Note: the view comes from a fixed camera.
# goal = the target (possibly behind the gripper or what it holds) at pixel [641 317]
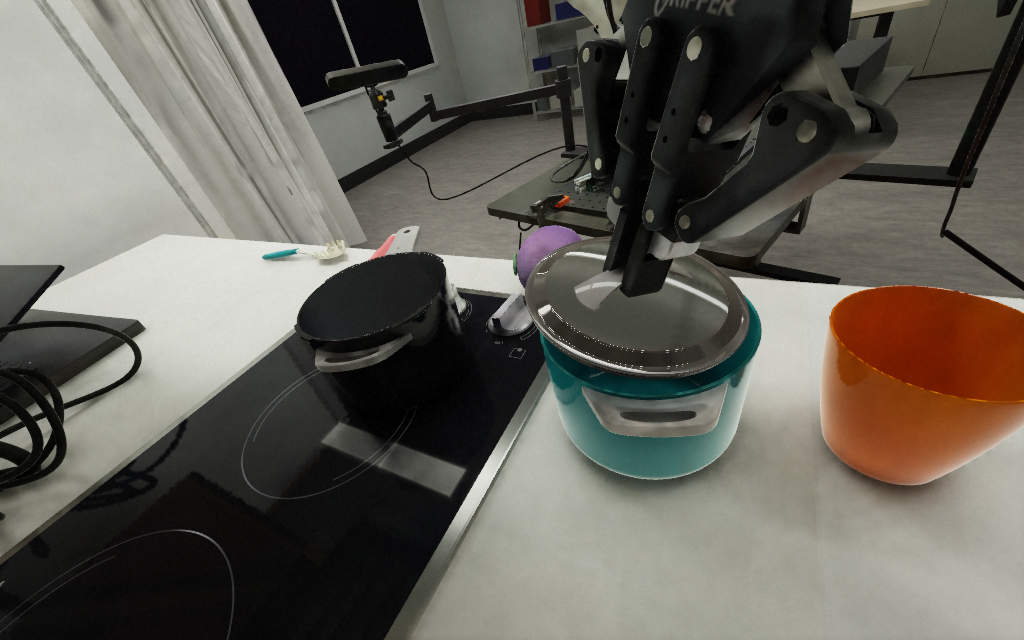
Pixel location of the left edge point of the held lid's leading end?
[529, 288]
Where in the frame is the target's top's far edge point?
[639, 263]
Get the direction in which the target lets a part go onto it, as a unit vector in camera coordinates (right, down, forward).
[0.20, 0.78, 0.59]
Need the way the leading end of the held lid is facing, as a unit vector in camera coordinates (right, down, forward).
[0.03, 0.74, 0.67]
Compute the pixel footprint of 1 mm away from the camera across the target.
1.1
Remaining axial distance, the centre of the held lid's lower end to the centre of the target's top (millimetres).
12.5 mm
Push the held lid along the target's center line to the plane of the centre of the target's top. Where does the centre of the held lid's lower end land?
[631, 317]
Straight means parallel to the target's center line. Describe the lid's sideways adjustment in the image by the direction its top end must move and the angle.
Left, 11°
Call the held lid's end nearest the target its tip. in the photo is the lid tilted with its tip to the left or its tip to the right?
left
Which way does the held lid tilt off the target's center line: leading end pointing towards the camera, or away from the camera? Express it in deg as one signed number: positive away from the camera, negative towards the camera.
3
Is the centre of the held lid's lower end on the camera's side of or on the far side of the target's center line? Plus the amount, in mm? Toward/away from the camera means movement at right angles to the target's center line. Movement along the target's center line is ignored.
0.3 mm to the far side
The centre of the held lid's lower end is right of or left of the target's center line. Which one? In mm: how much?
5.6 mm left
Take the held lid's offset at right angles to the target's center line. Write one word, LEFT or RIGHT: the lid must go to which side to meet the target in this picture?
RIGHT
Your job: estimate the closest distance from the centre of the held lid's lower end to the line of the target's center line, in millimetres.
5.6
